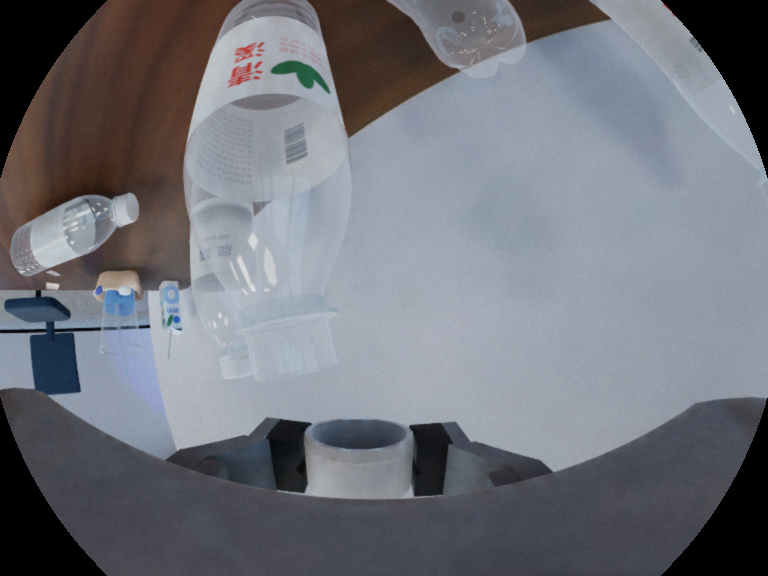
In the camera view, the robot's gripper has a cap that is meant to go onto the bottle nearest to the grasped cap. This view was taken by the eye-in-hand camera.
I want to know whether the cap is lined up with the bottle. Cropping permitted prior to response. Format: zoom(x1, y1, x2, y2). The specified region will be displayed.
zoom(220, 256, 540, 576)
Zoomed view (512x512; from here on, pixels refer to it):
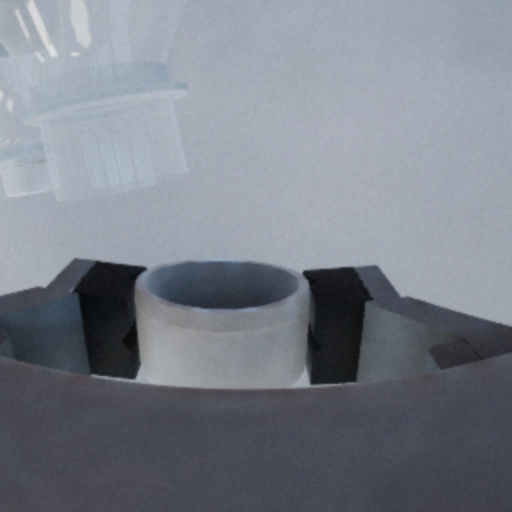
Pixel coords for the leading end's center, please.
[222, 281]
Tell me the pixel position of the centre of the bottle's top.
[106, 112]
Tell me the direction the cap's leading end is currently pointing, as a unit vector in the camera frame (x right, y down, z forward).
[0.01, -0.98, 0.20]
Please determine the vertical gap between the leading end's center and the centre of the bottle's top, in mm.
34.8 mm
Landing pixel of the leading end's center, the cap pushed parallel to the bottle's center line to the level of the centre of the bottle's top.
[175, 94]
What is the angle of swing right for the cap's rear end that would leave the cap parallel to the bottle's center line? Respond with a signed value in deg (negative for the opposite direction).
14.2
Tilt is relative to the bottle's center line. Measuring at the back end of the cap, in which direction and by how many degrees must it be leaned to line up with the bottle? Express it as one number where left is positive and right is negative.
-14.2°
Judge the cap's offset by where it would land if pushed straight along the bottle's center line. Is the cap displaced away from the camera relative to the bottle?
No
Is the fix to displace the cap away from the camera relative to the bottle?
Yes
